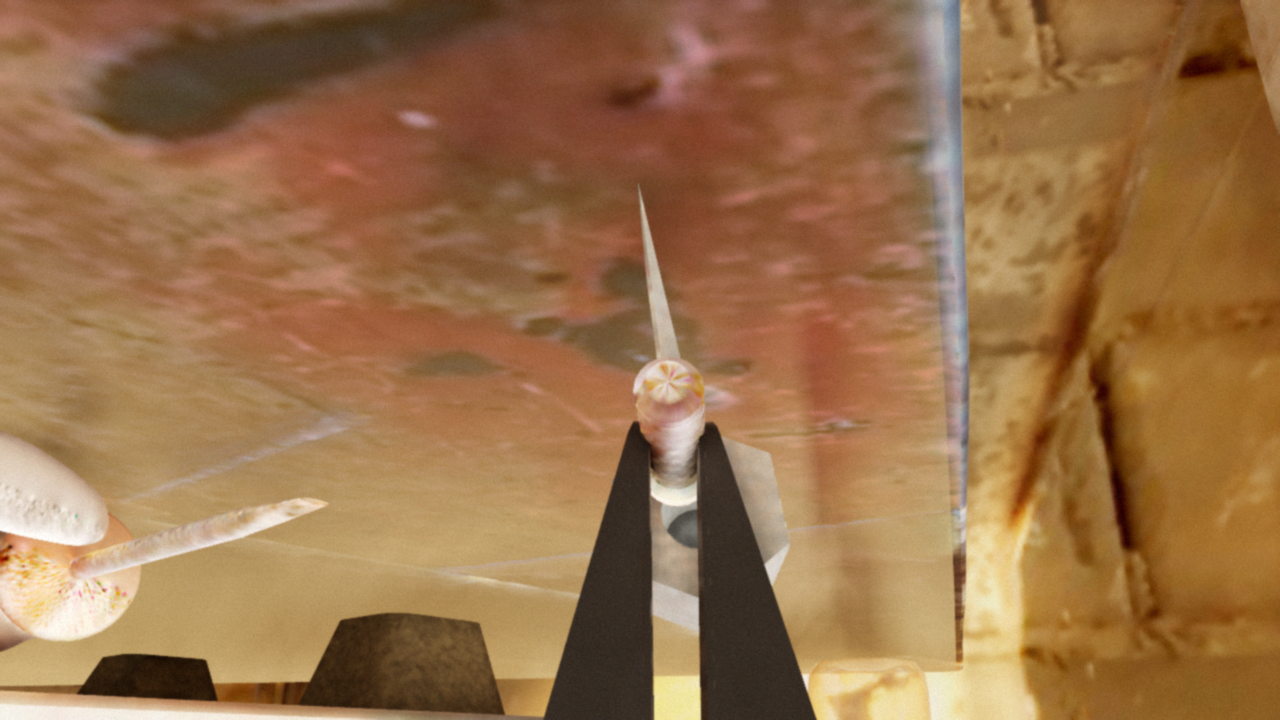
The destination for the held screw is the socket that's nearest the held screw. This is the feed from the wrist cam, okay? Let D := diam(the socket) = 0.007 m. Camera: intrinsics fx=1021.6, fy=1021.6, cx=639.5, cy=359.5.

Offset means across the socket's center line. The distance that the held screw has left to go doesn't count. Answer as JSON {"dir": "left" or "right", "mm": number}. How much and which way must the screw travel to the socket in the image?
{"dir": "right", "mm": 2.0}
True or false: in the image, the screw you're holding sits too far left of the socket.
True
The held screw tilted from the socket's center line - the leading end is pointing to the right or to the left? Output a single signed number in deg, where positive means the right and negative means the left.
1
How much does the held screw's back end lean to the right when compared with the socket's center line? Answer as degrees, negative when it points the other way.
-1
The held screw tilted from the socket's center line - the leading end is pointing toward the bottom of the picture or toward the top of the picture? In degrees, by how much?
1° down
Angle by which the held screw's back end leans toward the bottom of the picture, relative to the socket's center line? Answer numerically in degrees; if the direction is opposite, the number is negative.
-1
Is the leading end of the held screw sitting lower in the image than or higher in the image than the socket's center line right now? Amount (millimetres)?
2.8 mm higher
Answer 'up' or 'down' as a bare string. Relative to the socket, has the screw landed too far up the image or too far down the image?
up
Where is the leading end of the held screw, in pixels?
[677, 475]
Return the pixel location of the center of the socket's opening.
[699, 510]
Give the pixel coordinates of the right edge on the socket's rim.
[738, 510]
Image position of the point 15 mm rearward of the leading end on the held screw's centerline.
[672, 421]
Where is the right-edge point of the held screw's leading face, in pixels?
[712, 474]
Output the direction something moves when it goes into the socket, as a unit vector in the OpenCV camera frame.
[0.05, 0.37, 0.93]
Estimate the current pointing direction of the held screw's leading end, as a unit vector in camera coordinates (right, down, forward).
[0.06, 0.38, 0.92]
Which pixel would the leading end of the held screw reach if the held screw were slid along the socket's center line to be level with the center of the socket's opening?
[677, 481]
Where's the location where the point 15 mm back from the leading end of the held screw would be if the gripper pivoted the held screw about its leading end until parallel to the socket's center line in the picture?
[675, 423]
